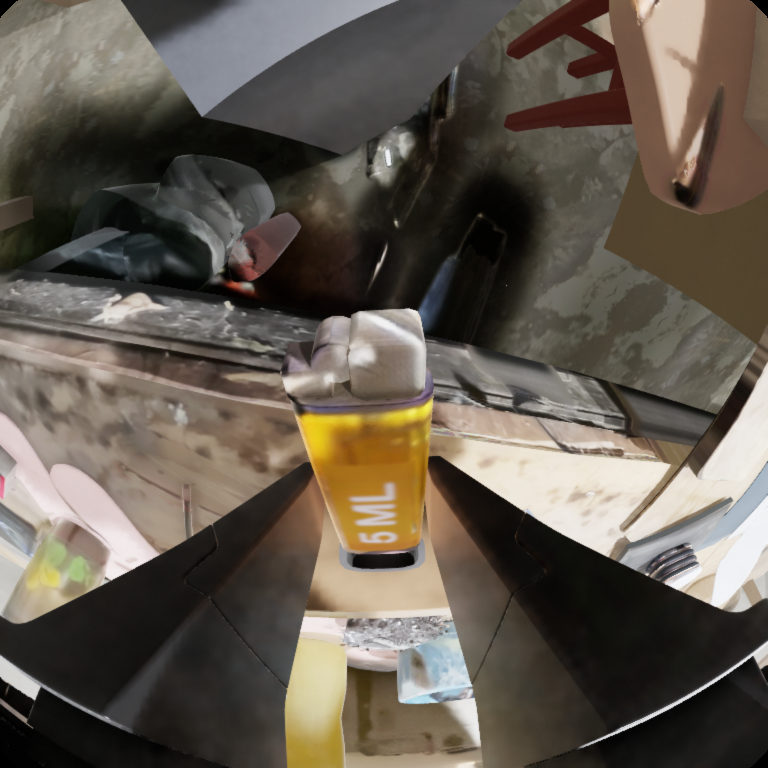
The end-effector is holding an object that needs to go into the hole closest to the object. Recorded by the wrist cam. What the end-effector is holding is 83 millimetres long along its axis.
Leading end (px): (381, 539)
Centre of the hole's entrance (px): (382, 552)
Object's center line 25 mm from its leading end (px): (376, 505)
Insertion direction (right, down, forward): [0.02, 0.64, 0.76]
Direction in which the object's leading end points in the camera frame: [0.04, 0.73, 0.68]
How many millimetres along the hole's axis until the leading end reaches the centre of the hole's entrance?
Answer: Can't tell exactly when looking along the axis: probably 13 to 28 mm. A side view would help.
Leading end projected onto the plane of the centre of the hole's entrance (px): (382, 552)
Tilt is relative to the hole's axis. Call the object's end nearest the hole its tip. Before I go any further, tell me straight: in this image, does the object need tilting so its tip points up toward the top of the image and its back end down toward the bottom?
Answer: Yes
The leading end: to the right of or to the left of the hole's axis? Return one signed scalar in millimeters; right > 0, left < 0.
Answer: 0.2
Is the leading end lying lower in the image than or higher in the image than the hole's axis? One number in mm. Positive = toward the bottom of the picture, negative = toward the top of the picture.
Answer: 0.1
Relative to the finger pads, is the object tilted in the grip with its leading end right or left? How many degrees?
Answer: 0°
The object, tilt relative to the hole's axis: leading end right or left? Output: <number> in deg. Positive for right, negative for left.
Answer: 1
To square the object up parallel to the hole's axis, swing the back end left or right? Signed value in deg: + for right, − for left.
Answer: 1
